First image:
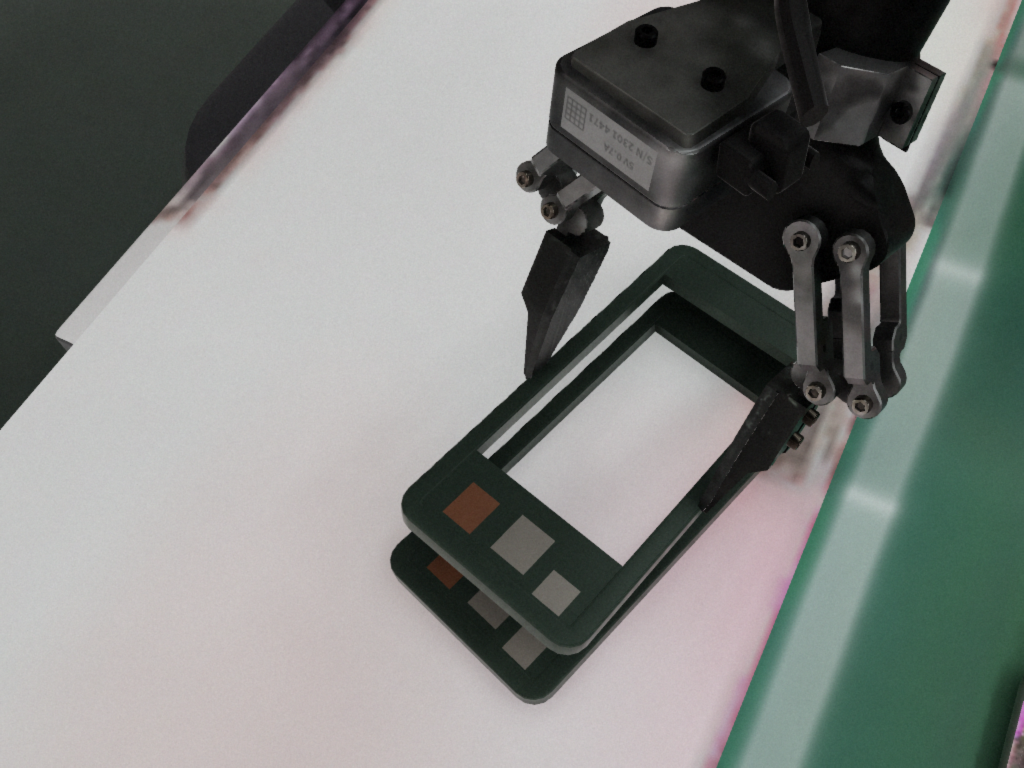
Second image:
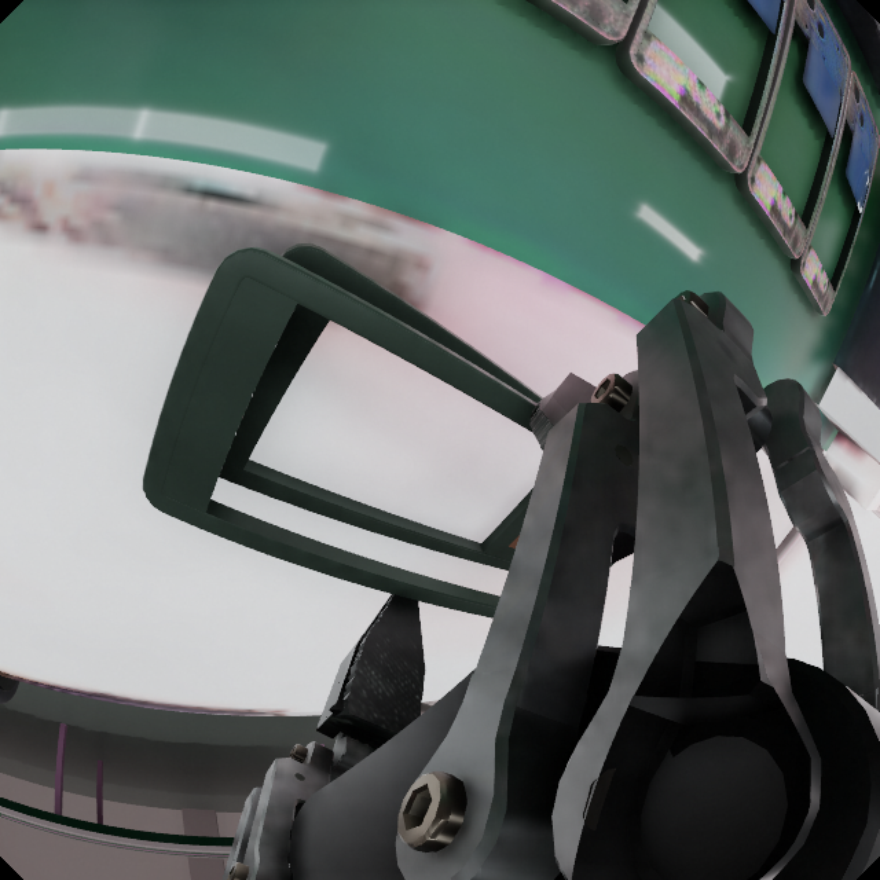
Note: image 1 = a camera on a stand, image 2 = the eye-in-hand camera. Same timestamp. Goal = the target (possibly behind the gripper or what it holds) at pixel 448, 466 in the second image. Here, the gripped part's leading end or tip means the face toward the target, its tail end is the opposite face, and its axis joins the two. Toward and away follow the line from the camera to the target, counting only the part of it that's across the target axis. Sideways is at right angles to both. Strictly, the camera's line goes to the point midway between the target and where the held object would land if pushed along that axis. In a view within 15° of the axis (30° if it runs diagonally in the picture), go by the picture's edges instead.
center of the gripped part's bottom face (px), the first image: (631, 427)
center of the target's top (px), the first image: (612, 472)
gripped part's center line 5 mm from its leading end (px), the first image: (633, 419)
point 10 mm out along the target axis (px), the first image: (613, 460)
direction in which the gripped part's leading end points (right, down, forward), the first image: [-0.06, 0.57, 0.82]
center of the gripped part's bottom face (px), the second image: (441, 495)
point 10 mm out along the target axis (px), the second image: (457, 483)
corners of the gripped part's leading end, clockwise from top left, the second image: (239, 235), (660, 487), (545, 619), (144, 489)
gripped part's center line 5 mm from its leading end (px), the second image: (445, 504)
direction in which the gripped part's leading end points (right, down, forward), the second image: [-0.23, -0.45, 0.86]
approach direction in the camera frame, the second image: [-0.31, -0.54, 0.78]
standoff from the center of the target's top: 20 mm
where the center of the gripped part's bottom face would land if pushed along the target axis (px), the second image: (423, 457)
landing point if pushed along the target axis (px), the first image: (629, 452)
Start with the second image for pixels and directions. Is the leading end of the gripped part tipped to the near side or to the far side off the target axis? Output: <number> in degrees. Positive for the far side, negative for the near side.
8
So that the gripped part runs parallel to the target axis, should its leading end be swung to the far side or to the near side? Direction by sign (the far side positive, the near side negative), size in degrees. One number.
-8
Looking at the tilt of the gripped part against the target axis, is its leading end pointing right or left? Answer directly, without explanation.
right
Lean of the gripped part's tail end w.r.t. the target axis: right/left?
left
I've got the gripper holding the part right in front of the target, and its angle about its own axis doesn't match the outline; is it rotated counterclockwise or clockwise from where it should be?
It's rotated 3° counterclockwise from where it should be.
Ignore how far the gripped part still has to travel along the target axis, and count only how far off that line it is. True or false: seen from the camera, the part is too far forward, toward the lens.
True
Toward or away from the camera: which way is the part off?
Toward the camera
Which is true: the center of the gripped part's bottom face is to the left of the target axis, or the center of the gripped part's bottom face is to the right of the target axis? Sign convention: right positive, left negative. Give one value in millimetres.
-6
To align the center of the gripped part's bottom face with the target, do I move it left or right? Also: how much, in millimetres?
right, 6 mm
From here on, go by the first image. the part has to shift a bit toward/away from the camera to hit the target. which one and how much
toward, 9 mm
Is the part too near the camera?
No
